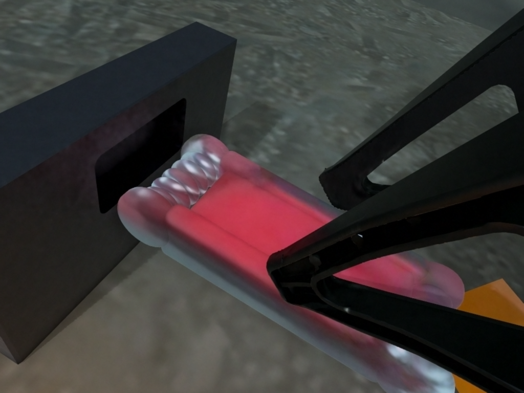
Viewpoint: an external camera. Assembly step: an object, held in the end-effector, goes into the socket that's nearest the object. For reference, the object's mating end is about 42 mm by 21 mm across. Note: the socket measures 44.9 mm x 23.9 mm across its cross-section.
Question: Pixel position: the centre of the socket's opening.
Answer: (146, 152)
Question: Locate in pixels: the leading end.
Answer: (155, 172)
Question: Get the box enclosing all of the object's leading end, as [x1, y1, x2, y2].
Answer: [113, 136, 189, 214]
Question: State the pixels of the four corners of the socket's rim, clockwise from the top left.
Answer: (93, 160), (187, 95), (182, 147), (100, 217)
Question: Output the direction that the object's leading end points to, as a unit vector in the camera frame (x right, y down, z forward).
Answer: [-0.86, -0.49, 0.13]
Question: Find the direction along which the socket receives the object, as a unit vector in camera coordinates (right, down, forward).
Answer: [-0.88, -0.45, 0.16]
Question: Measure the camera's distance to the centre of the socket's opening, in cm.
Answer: 13.2 cm
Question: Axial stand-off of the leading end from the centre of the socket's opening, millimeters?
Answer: 3 mm
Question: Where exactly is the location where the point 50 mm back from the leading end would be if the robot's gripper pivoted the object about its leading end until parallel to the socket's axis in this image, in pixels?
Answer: (282, 238)
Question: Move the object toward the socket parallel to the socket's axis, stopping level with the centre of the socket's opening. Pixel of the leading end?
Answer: (148, 168)
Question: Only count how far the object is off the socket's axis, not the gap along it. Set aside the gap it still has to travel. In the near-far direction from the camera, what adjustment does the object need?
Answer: Move it nearer the camera.
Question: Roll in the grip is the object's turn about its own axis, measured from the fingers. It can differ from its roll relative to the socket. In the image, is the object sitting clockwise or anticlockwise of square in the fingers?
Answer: anticlockwise
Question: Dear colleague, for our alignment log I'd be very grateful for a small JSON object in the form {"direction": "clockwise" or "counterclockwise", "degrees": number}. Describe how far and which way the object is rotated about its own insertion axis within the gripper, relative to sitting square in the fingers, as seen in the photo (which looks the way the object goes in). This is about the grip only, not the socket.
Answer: {"direction": "counterclockwise", "degrees": 4}
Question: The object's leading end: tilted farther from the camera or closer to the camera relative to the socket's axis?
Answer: closer
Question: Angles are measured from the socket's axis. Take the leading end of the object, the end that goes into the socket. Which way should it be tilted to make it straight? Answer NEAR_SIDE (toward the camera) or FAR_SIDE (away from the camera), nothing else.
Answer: FAR_SIDE
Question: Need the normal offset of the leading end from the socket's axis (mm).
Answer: 8 mm
